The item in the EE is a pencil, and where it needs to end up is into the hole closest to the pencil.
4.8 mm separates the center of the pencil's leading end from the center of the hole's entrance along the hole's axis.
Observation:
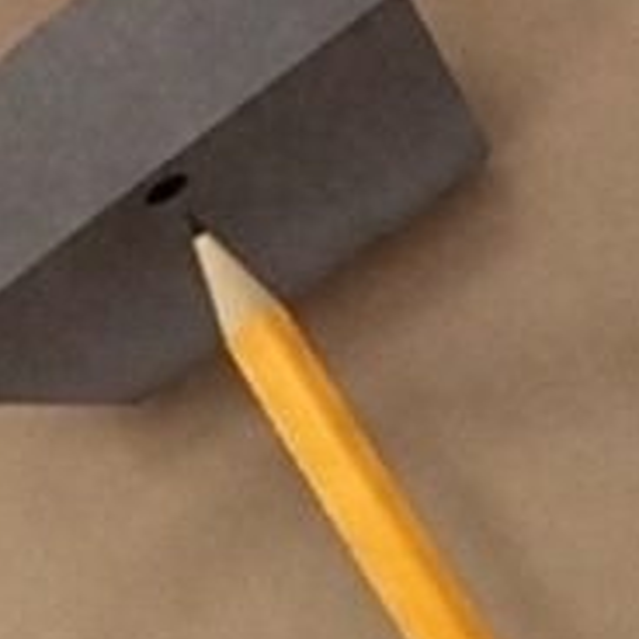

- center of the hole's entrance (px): (167,189)
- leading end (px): (185,210)
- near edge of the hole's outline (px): (162,180)
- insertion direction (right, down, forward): [-0.52, -0.80, 0.31]
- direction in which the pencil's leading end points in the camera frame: [-0.51, -0.80, 0.32]
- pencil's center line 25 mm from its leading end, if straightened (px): (299,394)
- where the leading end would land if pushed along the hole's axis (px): (165,177)
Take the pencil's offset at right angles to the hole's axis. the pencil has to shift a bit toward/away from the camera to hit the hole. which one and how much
away, 3.4 mm
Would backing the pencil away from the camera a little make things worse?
No
